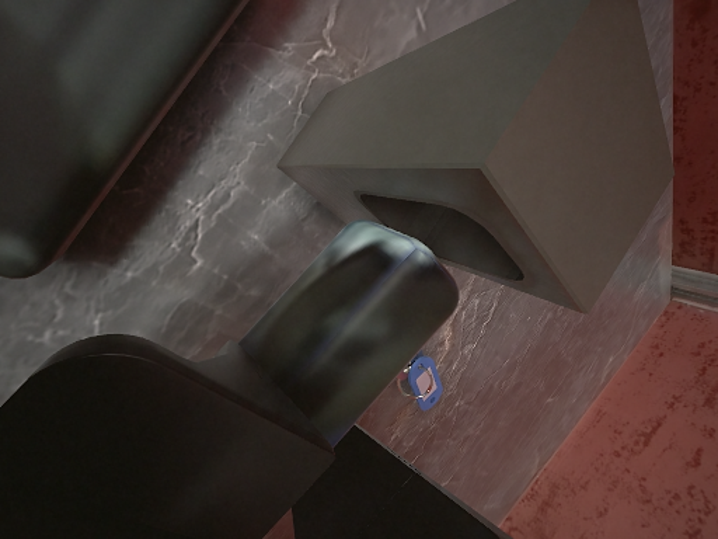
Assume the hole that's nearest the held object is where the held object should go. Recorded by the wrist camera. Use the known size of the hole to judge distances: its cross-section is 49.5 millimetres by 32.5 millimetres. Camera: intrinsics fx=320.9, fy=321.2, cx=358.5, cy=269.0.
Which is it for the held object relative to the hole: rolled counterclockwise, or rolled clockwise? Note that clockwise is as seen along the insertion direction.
Counterclockwise
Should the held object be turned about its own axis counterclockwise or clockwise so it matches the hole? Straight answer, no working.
Clockwise
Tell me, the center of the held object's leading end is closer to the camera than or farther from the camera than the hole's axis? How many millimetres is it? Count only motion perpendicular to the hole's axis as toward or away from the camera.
8.9 mm farther
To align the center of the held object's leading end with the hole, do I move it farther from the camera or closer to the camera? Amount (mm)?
8.9 mm closer
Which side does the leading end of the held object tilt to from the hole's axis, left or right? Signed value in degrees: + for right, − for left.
9
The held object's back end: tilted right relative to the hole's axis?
No
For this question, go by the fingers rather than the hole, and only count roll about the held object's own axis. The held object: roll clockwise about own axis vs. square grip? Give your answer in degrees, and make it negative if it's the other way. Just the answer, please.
2
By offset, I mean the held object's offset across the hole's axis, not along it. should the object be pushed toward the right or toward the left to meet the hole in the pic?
toward the right
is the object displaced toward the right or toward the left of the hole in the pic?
toward the left
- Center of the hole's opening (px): (431, 233)
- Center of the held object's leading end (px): (409, 247)
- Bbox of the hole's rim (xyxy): [360, 194, 522, 280]
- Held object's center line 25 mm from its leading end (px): (355, 307)
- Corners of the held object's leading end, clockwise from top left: (364, 214), (425, 238), (467, 288), (399, 252)
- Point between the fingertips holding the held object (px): (269, 377)
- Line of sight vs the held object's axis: 79°
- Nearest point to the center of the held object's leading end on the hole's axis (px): (422, 247)
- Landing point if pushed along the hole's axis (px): (418, 234)
